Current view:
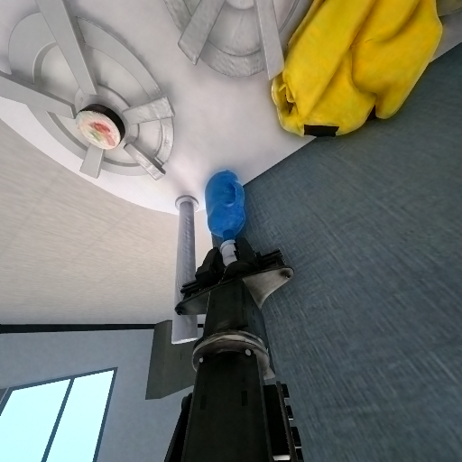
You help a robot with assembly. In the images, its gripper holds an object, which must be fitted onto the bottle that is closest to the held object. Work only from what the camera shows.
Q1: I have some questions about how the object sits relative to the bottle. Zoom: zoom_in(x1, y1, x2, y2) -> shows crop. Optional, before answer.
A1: zoom_in(180, 210, 280, 310)
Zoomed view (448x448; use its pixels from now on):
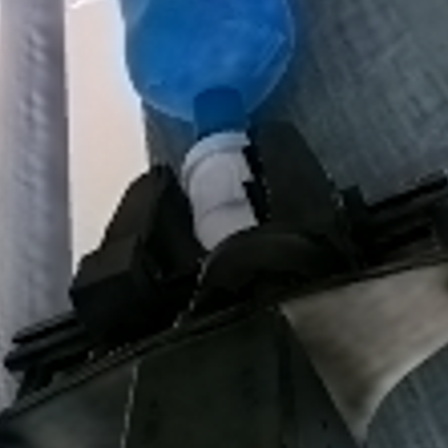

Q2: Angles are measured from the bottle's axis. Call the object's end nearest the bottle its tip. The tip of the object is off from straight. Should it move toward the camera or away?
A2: toward

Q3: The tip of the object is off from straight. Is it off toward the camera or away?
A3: away
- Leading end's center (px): (230, 167)
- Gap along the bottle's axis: 8.0 mm
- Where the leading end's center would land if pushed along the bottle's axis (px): (225, 143)
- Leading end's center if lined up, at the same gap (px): (229, 162)
